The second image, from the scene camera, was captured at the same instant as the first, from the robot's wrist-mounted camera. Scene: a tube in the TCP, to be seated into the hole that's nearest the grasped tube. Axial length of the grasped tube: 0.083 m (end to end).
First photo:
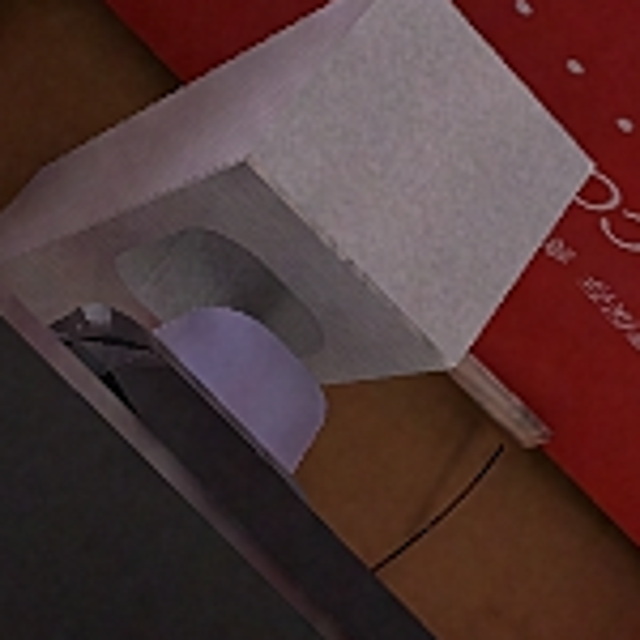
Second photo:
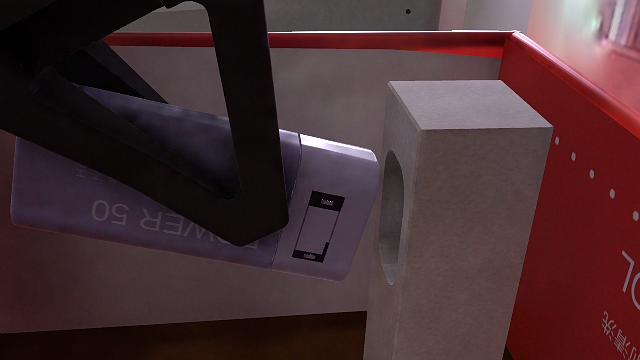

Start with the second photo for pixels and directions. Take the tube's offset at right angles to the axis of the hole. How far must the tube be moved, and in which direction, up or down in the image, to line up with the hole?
1 mm down
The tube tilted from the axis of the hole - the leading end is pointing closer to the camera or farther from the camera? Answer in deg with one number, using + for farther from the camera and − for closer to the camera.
6
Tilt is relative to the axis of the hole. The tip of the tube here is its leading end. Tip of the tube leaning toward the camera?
No
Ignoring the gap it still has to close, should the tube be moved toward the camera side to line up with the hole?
No
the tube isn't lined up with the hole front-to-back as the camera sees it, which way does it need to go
back, away from the camera
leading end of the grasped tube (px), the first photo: x=206, y=388
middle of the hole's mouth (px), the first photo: x=215, y=302
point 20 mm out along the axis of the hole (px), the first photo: x=120, y=421
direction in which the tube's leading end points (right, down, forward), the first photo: [0.46, -0.66, 0.60]
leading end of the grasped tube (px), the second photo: x=356, y=216
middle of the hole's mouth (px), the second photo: x=390, y=218
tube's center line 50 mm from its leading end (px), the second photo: x=166, y=179
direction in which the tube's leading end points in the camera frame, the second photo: [0.96, 0.20, 0.21]
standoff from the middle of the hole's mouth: 11 mm
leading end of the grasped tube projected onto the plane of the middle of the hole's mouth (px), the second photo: x=395, y=215
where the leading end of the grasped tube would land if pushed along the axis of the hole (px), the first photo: x=256, y=325
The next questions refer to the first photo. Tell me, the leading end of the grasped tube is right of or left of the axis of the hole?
right
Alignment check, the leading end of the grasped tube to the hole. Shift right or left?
left
